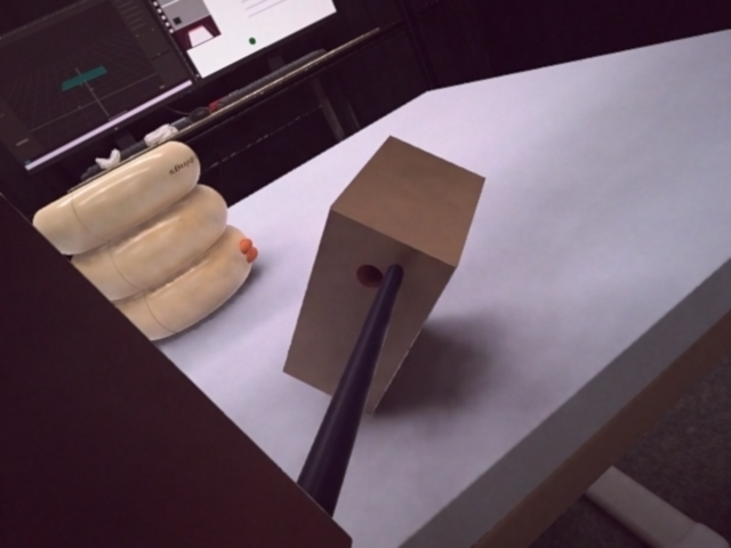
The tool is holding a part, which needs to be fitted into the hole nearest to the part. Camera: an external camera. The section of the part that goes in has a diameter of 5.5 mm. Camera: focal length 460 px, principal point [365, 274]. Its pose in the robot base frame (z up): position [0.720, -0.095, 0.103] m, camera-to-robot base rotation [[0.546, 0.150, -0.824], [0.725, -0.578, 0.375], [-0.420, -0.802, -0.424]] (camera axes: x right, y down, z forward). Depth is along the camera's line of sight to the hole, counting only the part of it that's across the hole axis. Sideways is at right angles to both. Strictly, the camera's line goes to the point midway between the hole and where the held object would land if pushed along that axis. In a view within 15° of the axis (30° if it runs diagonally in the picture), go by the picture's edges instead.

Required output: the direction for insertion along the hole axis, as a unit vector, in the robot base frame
[-0.53, 0.85, 0.00]
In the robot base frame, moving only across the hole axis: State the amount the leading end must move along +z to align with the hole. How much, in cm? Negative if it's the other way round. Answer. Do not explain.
-0.13
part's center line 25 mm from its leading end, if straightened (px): [362, 337]
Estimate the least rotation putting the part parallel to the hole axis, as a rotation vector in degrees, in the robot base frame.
[-1, -1, -5]
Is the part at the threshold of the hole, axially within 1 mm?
yes
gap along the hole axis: 0.08 cm
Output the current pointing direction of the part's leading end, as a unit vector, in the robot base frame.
[-0.59, 0.80, 0.02]
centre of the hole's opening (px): [369, 276]
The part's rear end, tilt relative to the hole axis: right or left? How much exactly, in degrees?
4° right
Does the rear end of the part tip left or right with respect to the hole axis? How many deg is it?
4° right
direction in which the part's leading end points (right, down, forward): [0.25, -0.57, 0.78]
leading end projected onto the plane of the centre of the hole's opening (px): [397, 265]
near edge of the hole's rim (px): [374, 266]
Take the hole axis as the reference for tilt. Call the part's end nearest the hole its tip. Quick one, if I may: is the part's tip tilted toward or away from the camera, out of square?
Away
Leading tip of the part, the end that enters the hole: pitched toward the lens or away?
Away
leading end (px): [396, 267]
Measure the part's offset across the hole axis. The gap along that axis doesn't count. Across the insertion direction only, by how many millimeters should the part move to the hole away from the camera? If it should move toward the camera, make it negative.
+7.2 mm
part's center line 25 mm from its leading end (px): [372, 337]
